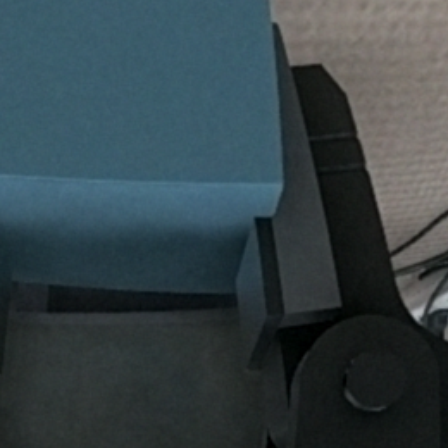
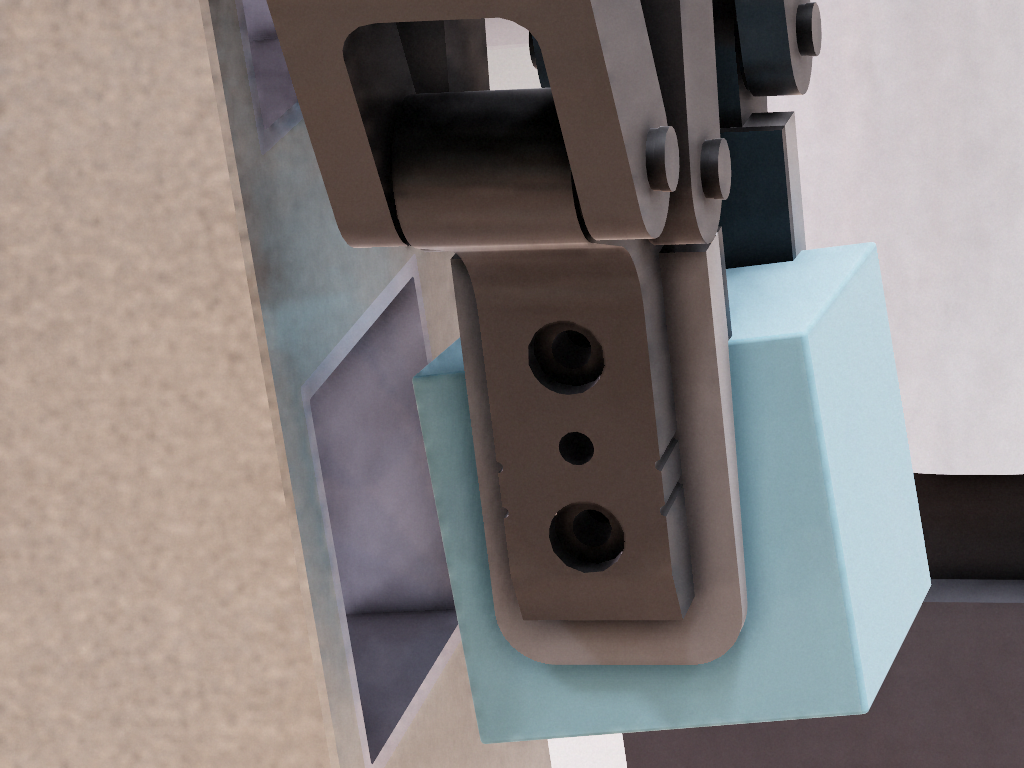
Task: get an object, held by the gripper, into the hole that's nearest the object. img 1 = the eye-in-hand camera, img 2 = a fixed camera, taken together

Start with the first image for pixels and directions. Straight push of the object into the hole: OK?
Not yet. Swing the object's rear end 4° away from the camera, pivoting on its leading end. Twist it 4° counterclockwise, as seen from its rear end. Then guide it straight in.

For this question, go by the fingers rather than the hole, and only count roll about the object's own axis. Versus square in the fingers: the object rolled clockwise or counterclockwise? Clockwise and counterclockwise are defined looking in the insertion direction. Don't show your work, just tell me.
clockwise
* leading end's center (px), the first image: (126,178)
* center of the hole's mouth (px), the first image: (134,208)
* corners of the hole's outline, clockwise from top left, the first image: (33,124), (237,112), (257,305), (13,312)
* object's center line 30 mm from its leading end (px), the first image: (102,58)
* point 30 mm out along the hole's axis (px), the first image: (109,101)
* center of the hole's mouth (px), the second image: (393,511)
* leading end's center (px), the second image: (499,505)
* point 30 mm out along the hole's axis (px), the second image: (708,494)
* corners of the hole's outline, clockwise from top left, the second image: (414,274), (467,609), (371,766), (309,399)
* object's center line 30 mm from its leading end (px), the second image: (814,473)
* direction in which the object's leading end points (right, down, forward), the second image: [-0.95, 0.11, 0.30]
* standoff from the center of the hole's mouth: 10.2 mm
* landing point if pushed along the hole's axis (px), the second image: (394,511)
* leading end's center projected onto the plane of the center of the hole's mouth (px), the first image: (132,208)

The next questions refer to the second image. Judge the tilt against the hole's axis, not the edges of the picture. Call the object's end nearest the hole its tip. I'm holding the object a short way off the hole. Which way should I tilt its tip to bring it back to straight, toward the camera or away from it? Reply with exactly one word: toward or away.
toward

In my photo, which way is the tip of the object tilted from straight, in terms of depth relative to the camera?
Away from the camera
